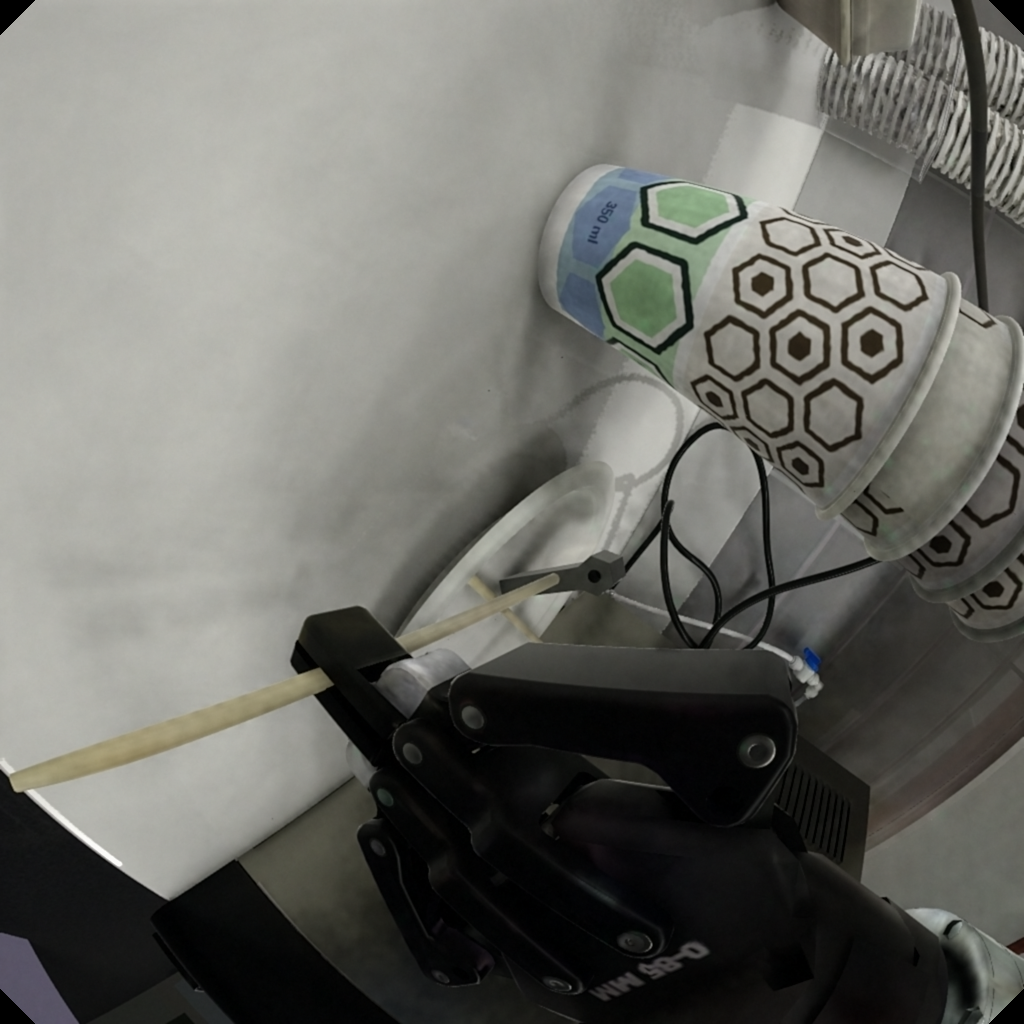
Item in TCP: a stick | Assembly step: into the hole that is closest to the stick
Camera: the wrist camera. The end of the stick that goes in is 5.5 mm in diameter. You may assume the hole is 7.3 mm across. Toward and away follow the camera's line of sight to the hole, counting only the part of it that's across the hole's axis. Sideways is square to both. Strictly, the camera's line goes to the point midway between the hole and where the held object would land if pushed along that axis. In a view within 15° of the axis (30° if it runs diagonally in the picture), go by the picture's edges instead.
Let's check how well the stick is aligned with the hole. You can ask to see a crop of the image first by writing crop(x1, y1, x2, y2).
crop(510, 530, 610, 630)
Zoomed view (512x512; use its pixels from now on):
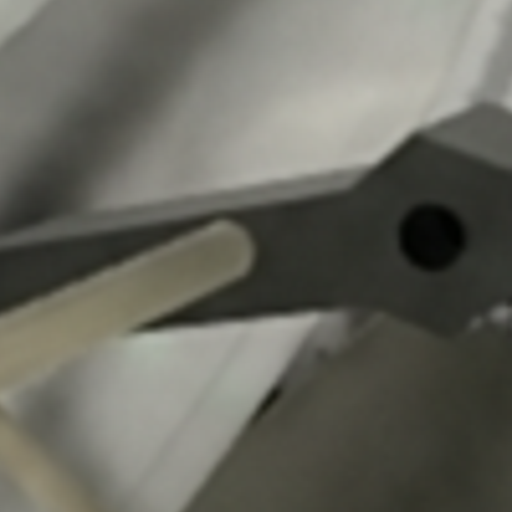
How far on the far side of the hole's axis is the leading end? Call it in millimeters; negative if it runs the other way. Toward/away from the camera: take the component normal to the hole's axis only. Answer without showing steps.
9
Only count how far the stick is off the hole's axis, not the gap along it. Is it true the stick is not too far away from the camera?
No
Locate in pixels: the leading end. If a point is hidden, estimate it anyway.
[228, 249]
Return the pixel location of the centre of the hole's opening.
[431, 237]
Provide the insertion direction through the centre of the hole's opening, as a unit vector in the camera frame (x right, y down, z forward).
[0.46, -0.04, 0.89]
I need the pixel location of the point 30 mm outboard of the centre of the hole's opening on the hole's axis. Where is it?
[335, 289]
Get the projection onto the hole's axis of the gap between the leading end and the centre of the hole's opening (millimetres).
28 mm
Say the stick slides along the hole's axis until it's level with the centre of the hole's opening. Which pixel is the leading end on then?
[327, 205]
